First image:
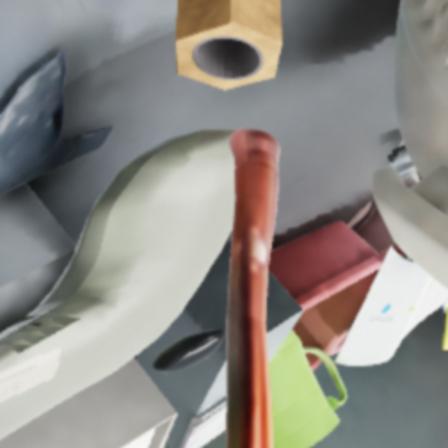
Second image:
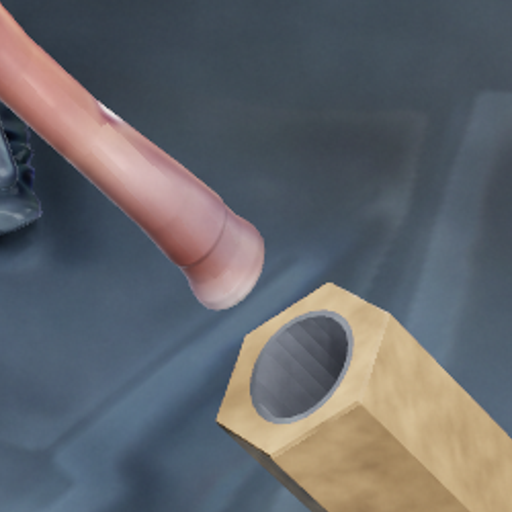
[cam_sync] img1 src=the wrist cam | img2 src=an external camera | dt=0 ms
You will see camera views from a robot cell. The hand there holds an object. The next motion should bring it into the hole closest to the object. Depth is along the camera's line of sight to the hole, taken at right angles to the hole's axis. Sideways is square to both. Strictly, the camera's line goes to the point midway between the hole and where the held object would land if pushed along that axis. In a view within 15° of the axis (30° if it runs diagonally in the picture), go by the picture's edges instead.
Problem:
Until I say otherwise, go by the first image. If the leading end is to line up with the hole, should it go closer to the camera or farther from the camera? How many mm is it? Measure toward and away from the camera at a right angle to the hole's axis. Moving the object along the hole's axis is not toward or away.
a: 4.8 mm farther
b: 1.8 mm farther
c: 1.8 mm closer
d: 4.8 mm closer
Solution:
c

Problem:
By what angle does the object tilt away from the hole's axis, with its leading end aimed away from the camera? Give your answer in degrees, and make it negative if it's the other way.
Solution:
0

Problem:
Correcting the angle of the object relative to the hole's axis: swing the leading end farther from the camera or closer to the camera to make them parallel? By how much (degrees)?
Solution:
0°

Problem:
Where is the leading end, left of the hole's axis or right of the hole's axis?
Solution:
Right
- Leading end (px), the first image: (254, 138)
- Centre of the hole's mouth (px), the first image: (227, 59)
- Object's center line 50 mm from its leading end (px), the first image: (251, 384)
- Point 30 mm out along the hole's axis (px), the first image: (225, 182)
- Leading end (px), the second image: (236, 275)
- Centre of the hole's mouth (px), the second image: (299, 367)
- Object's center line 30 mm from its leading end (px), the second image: (66, 109)
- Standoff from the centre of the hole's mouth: 19.1 mm
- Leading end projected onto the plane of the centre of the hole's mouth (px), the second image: (334, 371)
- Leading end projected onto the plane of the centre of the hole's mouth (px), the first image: (253, 64)
